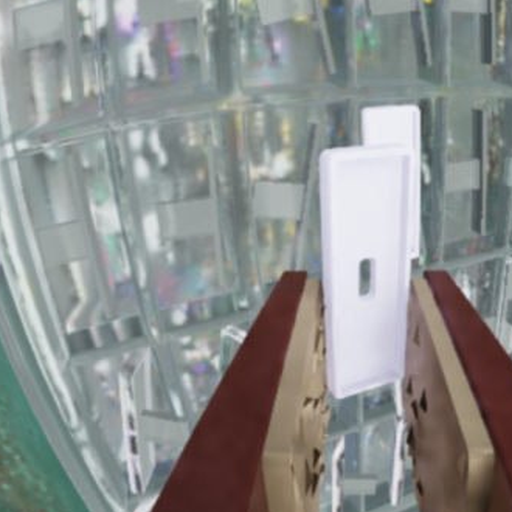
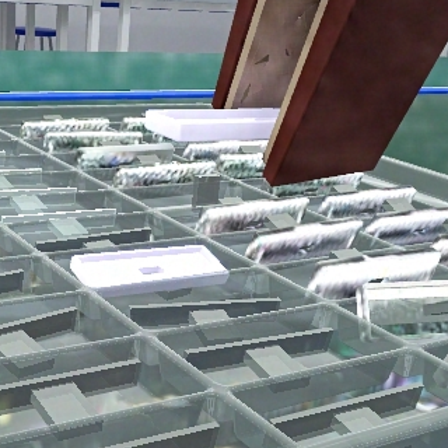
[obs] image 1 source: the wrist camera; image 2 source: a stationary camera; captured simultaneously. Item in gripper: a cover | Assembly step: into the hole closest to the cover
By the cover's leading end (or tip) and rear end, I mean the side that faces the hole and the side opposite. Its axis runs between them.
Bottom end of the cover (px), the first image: (361, 275)
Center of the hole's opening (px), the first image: (304, 205)
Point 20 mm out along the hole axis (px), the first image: (347, 236)
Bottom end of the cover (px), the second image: (244, 132)
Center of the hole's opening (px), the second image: (209, 296)
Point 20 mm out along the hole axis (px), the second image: (220, 199)
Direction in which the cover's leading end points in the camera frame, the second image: [-0.08, 0.91, 0.40]
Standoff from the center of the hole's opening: 0.0336 m
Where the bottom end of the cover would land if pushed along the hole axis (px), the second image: (223, 303)
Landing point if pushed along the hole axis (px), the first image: (283, 210)
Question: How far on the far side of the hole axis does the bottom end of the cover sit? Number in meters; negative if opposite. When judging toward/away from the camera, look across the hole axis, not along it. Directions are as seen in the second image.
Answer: -0.0034
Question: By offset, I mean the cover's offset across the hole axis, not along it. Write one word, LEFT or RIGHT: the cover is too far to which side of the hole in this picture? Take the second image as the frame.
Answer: RIGHT
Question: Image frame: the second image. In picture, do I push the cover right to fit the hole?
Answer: No
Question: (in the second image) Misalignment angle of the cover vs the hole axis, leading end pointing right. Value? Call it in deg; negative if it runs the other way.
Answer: -0.1
